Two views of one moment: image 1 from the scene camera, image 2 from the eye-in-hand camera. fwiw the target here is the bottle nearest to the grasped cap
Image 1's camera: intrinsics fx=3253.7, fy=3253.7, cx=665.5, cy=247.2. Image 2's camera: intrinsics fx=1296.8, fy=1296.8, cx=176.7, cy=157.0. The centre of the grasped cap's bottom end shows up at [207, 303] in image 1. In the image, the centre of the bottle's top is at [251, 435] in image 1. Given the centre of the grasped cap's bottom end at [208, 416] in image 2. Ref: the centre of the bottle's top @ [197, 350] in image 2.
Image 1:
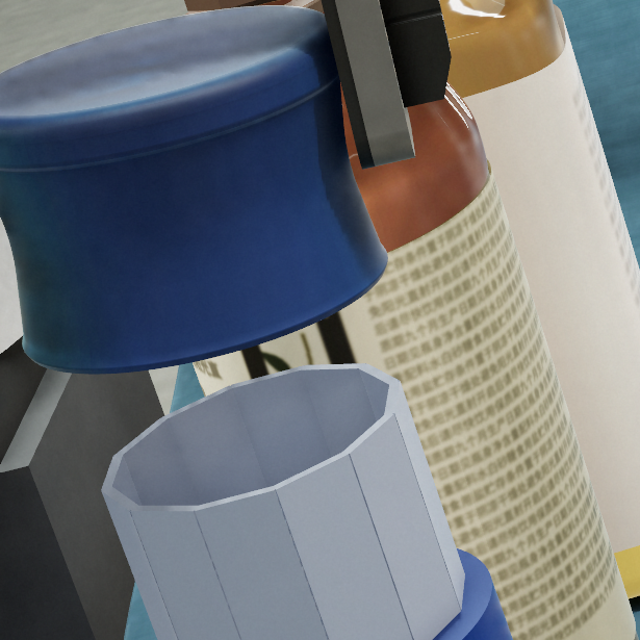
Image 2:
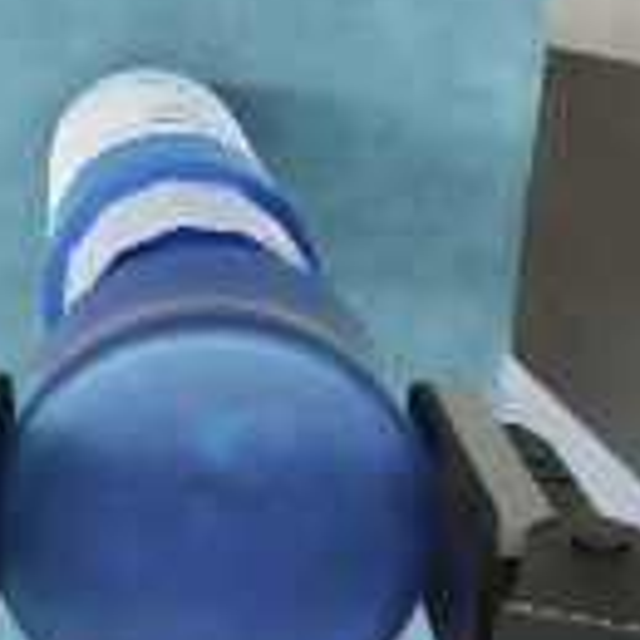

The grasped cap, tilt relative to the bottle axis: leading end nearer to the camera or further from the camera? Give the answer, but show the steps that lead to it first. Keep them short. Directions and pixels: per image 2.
If it were straight, the grasped cap would be seen about 21° from end-on
It's seen about 23° from end-on
Its tail end leans 23 - 21 = 2° further from the camera, so its leading end points nearer to the camera
So: nearer
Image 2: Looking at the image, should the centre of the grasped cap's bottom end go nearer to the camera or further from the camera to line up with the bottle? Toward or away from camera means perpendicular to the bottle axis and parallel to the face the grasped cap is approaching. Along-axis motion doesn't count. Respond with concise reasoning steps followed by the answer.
Image 2: leading end at [208, 416], bottle at [197, 350]
Image 1: leading end at [207, 303], bottle at [251, 435]
Let g be the gap along the axis, d the offset away from image 2's camera, and s the offset to the right in image 2
s ≈ -0.7 mm
In image 2 it looks 8.5 mm out along the axis: 0.31 g + 0.95 d + 0.01 s = 8.5
In image 1 it looks 17.4 mm out along the axis: 0.93 g + 0.36 d - 0.05 s = 17.4
Solving: g = 17.4 mm, d = 3.3 mm
So: nearer
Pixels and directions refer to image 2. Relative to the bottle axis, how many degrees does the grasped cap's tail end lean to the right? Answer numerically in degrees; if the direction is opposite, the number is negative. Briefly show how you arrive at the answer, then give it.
Leading end at [208, 416]
30 mm back along its center line: [211, 529]
If it were straight, that would be at [233, 514]
The difference has a component of 25.0 px to the left
At about 9.31 px/mm, that's 25.0 / 9.31 = 2.7 mm
Its tail end leans asin(2.7 / 30) = 5° that way, so its leading end points to the right
So: -5
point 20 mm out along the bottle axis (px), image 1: [201, 293]
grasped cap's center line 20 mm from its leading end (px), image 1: [168, 153]
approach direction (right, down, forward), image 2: [-0.06, -0.16, 0.99]
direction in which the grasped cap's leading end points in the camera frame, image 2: [0.01, -0.21, 0.98]
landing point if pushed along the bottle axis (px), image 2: [197, 373]
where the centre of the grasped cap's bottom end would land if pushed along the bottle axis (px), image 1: [250, 425]
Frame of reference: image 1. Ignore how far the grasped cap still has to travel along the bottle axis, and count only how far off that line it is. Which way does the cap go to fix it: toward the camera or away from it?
Toward the camera, 3.4 mm.
